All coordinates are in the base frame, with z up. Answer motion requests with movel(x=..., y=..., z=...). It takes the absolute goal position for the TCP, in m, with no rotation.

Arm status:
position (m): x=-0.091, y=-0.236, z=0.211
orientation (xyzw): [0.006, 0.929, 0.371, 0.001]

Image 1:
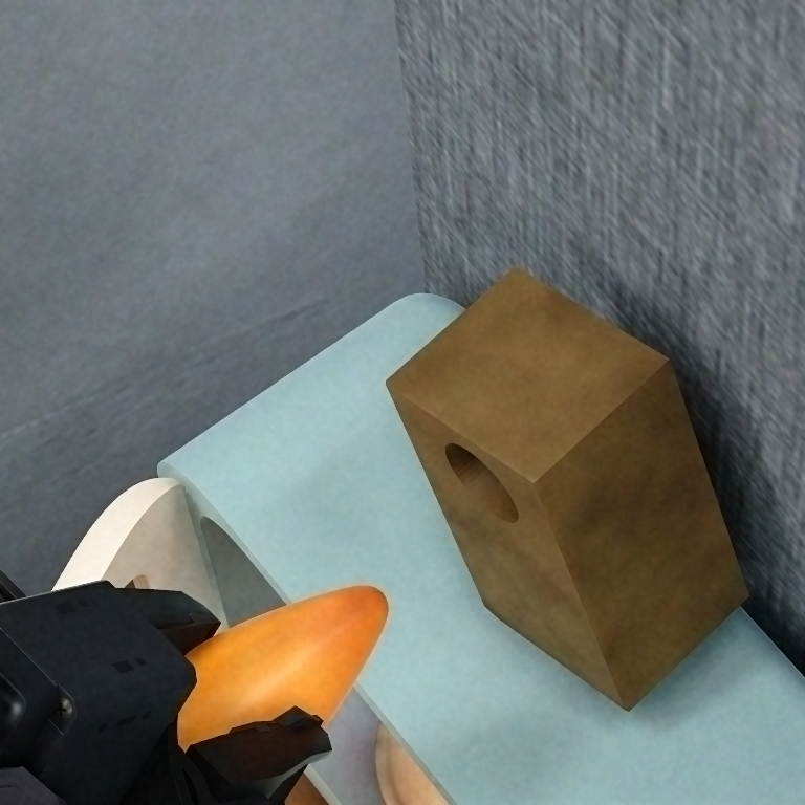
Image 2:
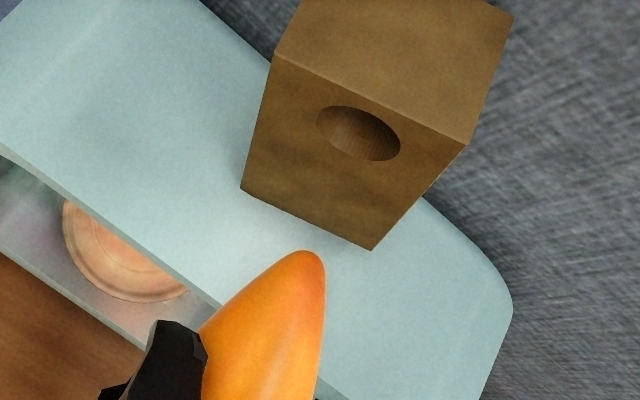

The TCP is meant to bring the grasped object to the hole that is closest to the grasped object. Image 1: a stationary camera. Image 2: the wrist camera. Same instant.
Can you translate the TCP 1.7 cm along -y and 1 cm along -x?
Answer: movel(x=-0.101, y=-0.253, z=0.211)
